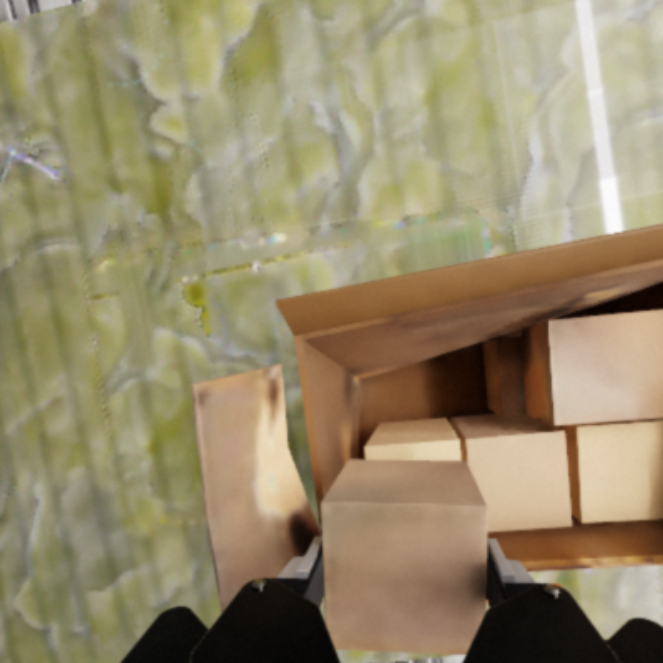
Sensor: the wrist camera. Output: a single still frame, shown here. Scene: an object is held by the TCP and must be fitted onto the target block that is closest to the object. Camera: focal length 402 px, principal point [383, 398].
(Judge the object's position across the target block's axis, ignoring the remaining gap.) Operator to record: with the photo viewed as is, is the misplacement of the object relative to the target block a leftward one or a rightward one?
Leftward
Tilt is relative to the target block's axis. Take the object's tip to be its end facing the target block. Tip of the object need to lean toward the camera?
No
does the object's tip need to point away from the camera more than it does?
yes
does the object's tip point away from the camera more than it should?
no
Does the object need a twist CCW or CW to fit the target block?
It needs a 4° twist CCW.
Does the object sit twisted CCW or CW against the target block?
It sits twisted 4° CW.
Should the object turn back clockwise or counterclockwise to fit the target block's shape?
counterclockwise
